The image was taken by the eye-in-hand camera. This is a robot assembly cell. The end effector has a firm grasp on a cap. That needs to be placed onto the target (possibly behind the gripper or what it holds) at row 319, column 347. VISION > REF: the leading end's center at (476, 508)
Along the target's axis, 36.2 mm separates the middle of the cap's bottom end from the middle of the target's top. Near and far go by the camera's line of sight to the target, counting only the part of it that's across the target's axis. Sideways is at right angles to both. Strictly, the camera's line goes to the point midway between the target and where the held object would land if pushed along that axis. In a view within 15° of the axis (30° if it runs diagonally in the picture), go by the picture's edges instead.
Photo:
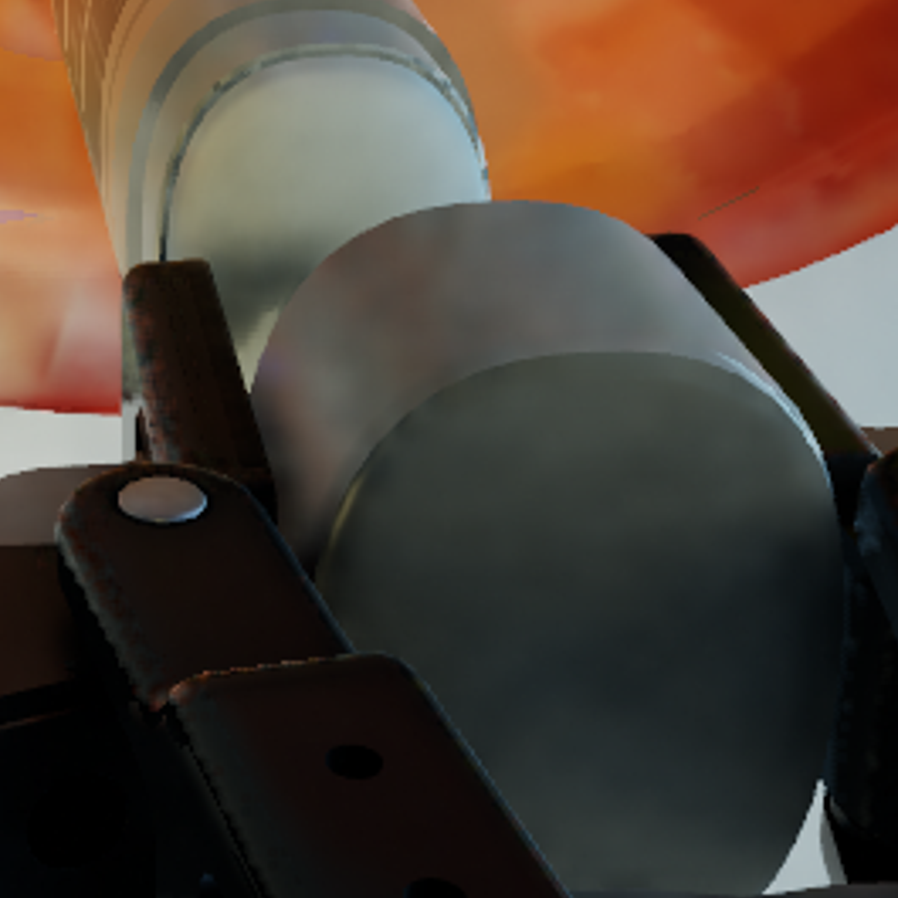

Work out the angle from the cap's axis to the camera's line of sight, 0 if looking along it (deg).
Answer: 33
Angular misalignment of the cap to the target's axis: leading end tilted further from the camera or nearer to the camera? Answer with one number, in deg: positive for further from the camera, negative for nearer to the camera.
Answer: 1
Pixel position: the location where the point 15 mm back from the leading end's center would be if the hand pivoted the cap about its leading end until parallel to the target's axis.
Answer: (543, 638)
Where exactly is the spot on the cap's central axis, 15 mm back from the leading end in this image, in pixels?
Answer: (541, 635)
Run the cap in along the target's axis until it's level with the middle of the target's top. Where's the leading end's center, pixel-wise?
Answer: (358, 277)
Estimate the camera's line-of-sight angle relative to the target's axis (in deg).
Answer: 29
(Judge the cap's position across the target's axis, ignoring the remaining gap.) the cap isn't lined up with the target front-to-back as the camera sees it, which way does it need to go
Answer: back, away from the camera
